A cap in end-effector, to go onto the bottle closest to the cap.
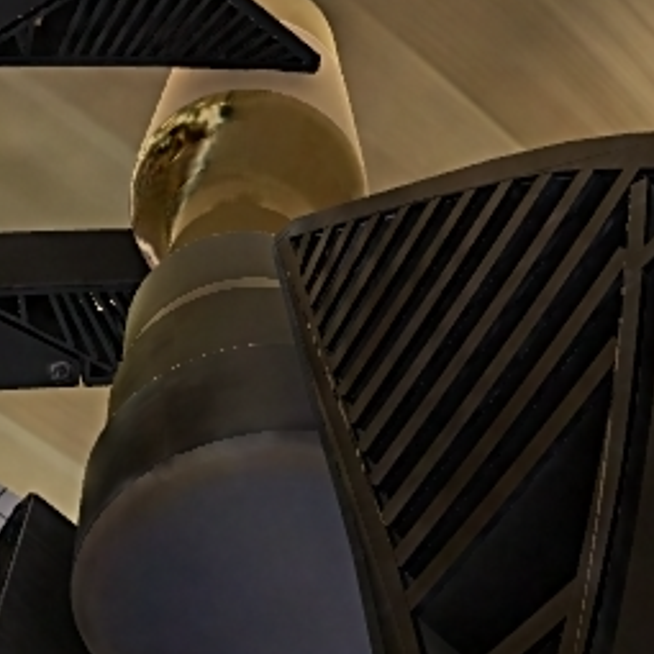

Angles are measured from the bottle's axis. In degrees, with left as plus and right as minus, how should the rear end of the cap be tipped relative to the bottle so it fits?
+7°
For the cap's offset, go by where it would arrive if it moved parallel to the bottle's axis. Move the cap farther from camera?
Yes
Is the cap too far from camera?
No
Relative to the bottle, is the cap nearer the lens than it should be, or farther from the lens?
Nearer
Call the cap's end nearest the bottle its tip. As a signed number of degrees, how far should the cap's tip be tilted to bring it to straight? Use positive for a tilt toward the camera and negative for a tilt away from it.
+3°
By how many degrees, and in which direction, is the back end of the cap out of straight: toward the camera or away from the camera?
3°, toward the camera
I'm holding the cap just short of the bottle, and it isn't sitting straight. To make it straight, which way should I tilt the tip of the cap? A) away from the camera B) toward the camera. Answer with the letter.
B
